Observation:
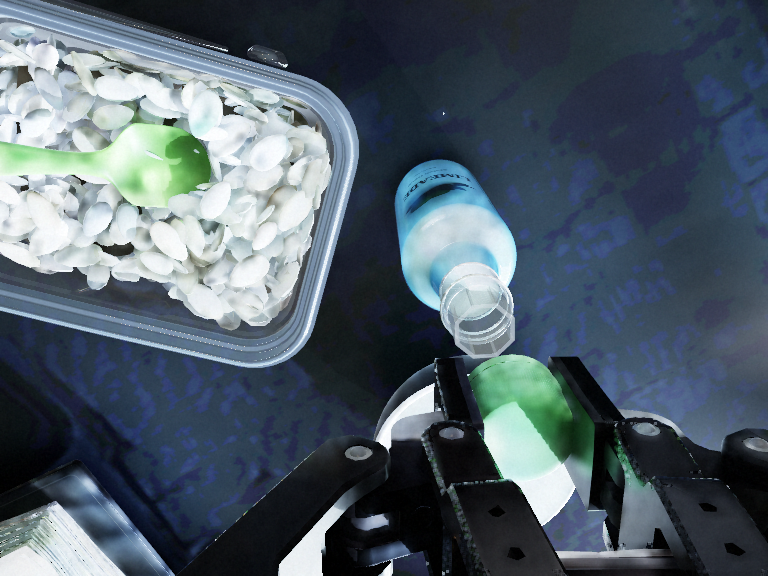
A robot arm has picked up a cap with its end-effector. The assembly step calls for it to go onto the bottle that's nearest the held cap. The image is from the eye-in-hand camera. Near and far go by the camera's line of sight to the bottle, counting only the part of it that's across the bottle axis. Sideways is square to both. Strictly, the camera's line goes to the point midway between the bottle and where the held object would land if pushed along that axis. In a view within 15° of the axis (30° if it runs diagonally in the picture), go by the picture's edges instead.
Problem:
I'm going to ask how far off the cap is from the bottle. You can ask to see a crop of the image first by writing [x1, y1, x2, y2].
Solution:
[430, 240, 650, 460]
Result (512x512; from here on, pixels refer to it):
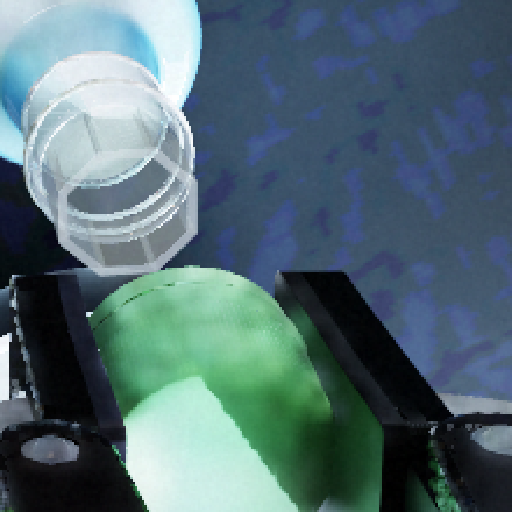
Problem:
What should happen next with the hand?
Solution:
Move the cap 3.6 mm farther from the camera. Then guide it straight on.
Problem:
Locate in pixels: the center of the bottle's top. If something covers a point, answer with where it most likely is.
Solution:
[127, 212]
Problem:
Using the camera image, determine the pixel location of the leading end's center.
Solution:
[182, 364]
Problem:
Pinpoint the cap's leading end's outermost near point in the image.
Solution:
[149, 272]
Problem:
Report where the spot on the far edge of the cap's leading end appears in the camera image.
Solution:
[213, 451]
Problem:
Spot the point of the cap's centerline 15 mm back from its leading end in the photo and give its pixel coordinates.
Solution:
[210, 446]
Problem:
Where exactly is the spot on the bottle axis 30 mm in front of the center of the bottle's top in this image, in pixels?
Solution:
[168, 324]
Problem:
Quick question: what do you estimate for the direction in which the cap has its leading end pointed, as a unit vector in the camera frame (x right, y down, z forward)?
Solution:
[-0.01, -0.40, 0.91]
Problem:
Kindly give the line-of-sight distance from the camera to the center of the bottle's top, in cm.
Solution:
21.0 cm
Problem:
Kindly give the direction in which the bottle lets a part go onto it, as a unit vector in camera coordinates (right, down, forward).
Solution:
[-0.02, -0.39, 0.92]
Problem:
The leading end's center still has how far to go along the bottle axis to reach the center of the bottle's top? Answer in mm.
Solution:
44.1 mm
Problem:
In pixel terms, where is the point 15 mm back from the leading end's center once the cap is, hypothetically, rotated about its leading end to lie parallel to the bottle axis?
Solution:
[211, 444]
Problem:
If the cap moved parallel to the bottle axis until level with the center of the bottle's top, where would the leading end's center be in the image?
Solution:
[119, 190]
